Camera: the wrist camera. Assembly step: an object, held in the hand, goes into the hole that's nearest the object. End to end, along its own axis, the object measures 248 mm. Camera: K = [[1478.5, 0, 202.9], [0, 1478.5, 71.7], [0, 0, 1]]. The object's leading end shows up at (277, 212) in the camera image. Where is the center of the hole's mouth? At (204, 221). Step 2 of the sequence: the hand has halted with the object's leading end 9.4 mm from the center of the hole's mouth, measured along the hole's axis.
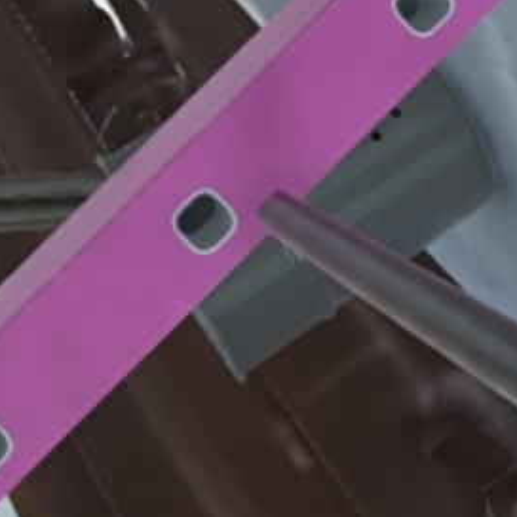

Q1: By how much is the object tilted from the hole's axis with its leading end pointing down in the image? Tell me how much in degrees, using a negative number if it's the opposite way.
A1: 0
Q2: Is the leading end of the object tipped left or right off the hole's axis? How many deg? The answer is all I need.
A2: left, 1 deg
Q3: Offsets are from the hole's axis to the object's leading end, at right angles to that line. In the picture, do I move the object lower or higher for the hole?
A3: Move it lower in the picture.
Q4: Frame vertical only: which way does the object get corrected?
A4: Toward the bottom
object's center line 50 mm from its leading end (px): (379, 276)
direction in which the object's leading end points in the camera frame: [-0.17, -0.04, 0.98]
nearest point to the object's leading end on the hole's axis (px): (214, 231)
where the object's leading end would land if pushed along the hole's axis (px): (264, 204)
